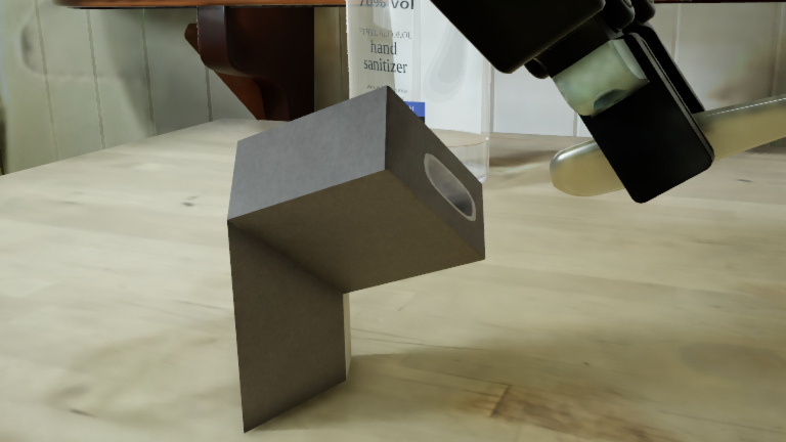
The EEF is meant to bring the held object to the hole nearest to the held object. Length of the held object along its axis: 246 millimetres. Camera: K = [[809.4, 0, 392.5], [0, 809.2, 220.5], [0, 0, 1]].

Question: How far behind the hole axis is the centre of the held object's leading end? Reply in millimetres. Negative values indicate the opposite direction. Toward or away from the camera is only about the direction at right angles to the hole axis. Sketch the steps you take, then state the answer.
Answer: Leading end at (553, 180), hole at (451, 188)
Gap along the axis ≈ 29.6 mm
Pushed straight in, it lands at (457, 207)
Its miss has a component of 1.0 px away from the viewer
Scale that way ≈ 1.32 px/mm
Offset = 1.0 / 1.32 = 0.8 mm
So: 0.8
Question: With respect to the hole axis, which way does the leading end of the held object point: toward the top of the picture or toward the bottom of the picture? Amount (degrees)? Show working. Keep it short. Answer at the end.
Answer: Leading end at (553, 180)
50 mm back along its center line: (744, 128)
If it were straight, that would be at (744, 126)
The difference has a component of 1.2 px toward the bottom of the picture
At about 4.04 px/mm, that's 1.2 / 4.04 = 0.3 mm
Its rear end leans asin(0.3 / 50) = 0° that way
So: 0 degrees
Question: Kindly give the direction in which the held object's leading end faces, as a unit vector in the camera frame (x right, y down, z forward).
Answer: [-0.85, 0.23, 0.48]
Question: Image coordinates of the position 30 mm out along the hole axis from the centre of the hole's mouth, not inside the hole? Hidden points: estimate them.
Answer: (548, 160)
